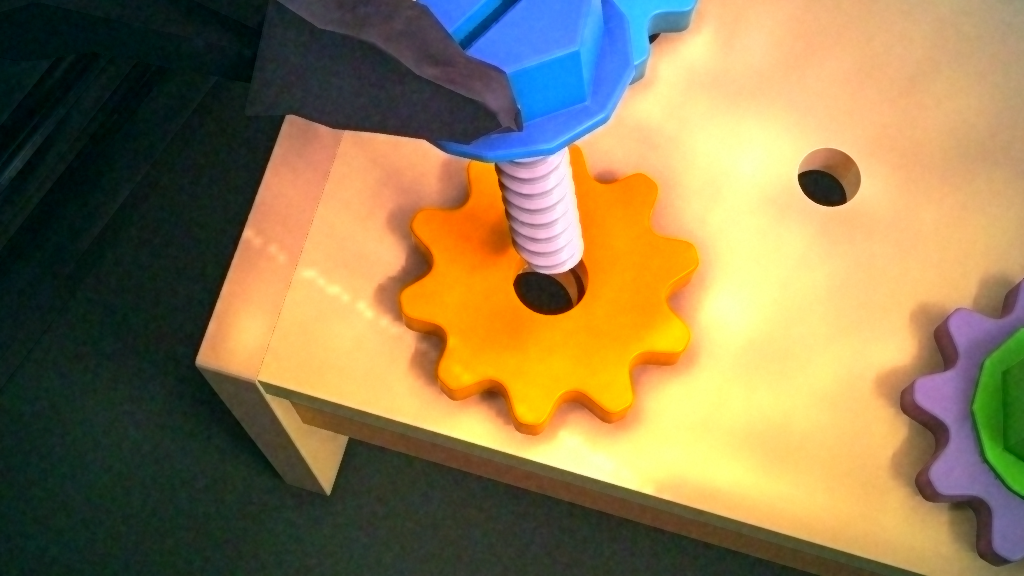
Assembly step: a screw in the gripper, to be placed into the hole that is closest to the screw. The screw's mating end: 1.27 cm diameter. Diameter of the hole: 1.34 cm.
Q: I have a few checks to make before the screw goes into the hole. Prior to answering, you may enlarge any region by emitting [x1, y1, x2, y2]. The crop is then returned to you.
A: [340, 0, 700, 360]
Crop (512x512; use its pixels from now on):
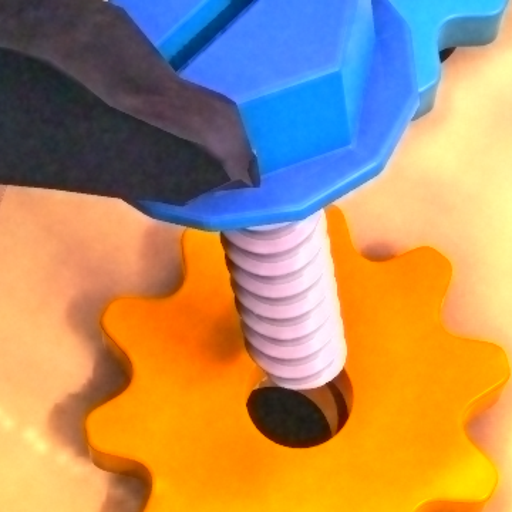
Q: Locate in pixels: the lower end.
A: (302, 355)
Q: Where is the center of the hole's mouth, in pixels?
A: (299, 396)
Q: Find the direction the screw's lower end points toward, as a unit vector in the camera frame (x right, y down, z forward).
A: [0.13, 0.53, 0.84]
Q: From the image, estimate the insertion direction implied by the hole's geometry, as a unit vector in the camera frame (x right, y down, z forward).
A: [-0.01, 0.29, 0.96]
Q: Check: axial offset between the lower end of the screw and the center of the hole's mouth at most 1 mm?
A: No
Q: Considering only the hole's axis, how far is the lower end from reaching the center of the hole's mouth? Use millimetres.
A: 16.1 mm
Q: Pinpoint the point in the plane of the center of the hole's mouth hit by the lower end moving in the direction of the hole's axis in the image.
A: (297, 396)
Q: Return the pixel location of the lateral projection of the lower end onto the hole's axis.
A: (304, 355)
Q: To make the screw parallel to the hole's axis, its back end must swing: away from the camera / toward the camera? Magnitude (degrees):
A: Toward, 15 degrees
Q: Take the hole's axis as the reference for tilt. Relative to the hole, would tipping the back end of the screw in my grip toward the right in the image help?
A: Yes
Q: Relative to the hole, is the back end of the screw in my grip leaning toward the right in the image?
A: No
